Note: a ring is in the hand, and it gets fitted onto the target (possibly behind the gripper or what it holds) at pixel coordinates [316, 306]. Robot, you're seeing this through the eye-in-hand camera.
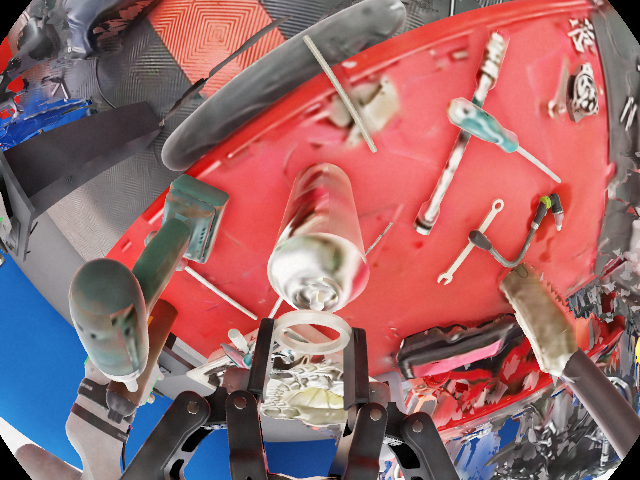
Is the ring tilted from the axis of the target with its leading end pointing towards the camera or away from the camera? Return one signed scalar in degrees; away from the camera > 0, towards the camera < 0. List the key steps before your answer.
Leading end at (311, 330)
10 mm back along its center line: (310, 347)
If it were straight, that would be at (311, 346)
The difference has a component of 1.3 px away from the camera
At about 1.07 px/mm, that's 1.3 / 1.07 = 1.2 mm
Its rear end leans asin(1.2 / 10) = 7° that way, so its leading end points towards the camera
So: -7
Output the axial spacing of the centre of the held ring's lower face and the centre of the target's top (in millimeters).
18.8
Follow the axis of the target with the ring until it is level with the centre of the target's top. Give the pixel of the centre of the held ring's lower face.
(313, 303)
